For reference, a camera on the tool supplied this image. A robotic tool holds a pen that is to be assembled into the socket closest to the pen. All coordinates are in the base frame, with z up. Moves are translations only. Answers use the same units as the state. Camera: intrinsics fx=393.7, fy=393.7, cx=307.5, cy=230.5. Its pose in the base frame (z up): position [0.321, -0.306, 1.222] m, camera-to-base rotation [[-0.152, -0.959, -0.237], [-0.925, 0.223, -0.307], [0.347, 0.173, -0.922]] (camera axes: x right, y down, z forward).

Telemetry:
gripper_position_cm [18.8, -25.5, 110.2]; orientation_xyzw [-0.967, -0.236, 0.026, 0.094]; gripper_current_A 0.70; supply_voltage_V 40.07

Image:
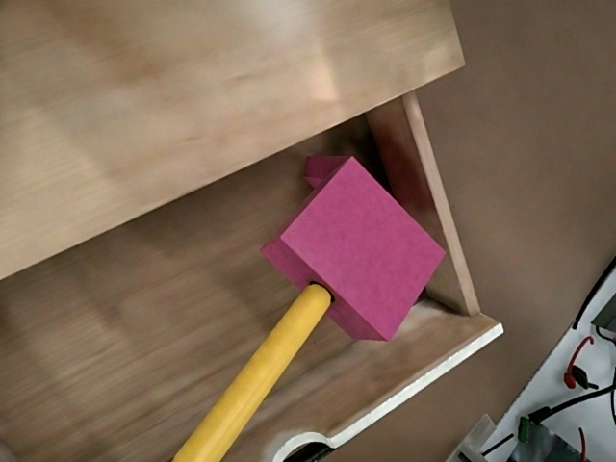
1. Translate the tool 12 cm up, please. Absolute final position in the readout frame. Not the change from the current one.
[18.8, -25.5, 122.2]
